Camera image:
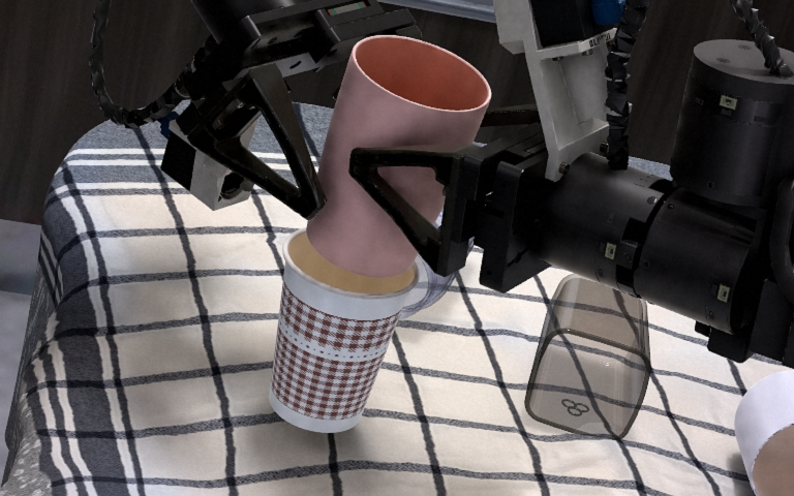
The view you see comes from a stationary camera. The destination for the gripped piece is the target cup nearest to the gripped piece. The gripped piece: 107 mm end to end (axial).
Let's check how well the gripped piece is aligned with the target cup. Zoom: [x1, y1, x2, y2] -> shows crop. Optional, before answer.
[220, 20, 570, 370]
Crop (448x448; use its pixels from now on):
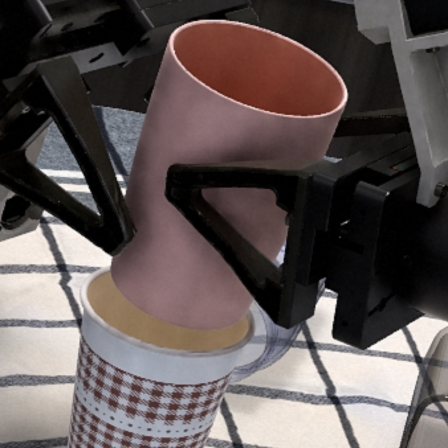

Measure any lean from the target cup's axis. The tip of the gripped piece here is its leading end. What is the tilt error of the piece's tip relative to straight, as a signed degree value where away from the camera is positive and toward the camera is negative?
+3°

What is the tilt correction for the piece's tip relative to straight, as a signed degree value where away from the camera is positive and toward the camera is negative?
-3°

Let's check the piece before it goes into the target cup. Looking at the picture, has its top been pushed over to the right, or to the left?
Right

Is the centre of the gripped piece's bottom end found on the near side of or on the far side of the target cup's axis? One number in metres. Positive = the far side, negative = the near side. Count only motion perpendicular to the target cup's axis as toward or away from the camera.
0.002

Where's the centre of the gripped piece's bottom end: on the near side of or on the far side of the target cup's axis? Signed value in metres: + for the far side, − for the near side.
0.002

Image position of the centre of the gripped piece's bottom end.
[178, 289]

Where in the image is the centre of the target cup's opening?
[168, 306]

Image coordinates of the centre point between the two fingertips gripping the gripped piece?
[223, 158]

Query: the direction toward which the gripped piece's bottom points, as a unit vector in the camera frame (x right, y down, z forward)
[-0.30, 0.81, 0.50]

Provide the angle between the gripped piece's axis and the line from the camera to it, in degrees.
59

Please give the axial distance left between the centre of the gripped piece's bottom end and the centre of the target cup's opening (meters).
0.008

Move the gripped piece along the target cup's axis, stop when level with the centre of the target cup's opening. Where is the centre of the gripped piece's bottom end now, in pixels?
[174, 305]

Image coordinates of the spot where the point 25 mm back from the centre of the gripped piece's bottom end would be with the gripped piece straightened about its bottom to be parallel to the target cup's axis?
[191, 236]

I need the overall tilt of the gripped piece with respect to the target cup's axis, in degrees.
6
